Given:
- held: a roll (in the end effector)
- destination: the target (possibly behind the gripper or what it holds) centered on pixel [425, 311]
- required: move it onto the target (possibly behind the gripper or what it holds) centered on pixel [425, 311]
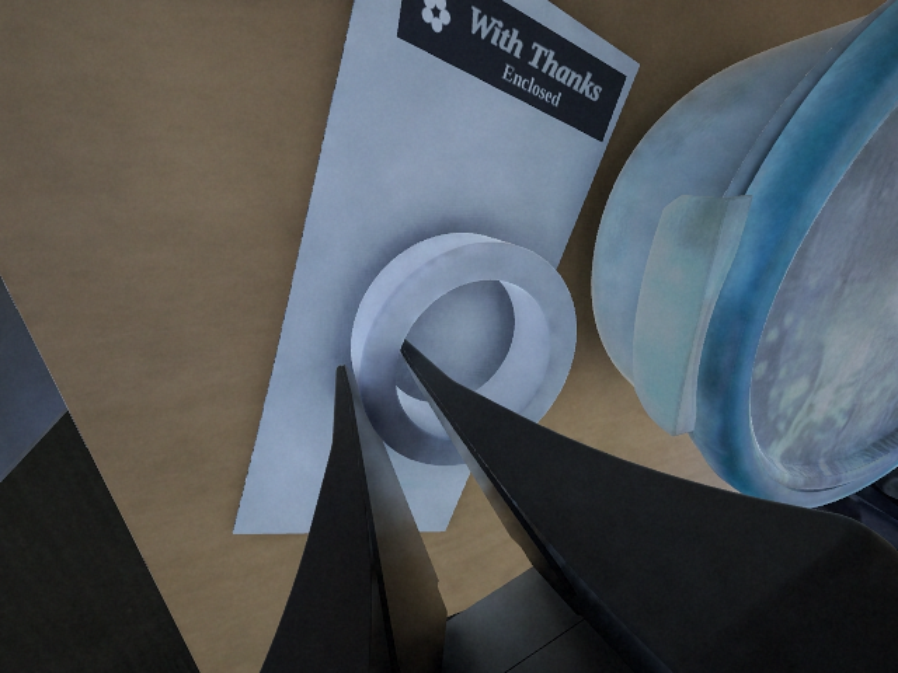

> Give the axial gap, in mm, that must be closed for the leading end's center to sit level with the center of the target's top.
8.7 mm

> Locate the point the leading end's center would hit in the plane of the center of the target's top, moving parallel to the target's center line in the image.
[444, 329]

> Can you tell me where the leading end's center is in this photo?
[451, 337]

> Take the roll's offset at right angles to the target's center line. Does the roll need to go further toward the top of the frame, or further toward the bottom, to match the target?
Further toward the top

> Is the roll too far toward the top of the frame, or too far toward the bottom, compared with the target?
Too far toward the bottom

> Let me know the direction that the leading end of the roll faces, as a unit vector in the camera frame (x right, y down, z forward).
[-0.34, -0.36, 0.87]

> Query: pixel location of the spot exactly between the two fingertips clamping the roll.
[369, 356]

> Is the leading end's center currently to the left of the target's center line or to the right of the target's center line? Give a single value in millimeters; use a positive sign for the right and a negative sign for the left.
7.3

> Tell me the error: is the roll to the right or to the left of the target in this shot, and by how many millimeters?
To the right, 7.3 millimeters

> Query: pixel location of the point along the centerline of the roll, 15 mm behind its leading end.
[466, 353]
